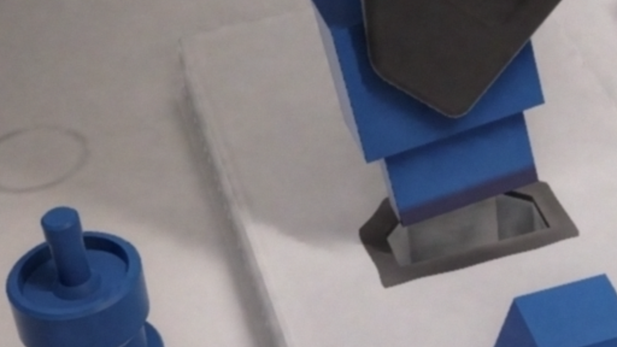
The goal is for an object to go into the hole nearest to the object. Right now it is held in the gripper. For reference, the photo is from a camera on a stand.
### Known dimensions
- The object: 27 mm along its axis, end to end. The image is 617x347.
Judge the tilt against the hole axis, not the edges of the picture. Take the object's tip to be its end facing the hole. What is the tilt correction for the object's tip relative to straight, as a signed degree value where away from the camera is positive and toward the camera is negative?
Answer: +9°
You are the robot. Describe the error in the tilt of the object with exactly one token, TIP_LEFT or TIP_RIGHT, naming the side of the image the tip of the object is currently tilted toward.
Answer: TIP_RIGHT
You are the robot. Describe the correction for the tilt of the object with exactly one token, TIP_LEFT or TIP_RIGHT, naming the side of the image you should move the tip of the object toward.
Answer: TIP_LEFT
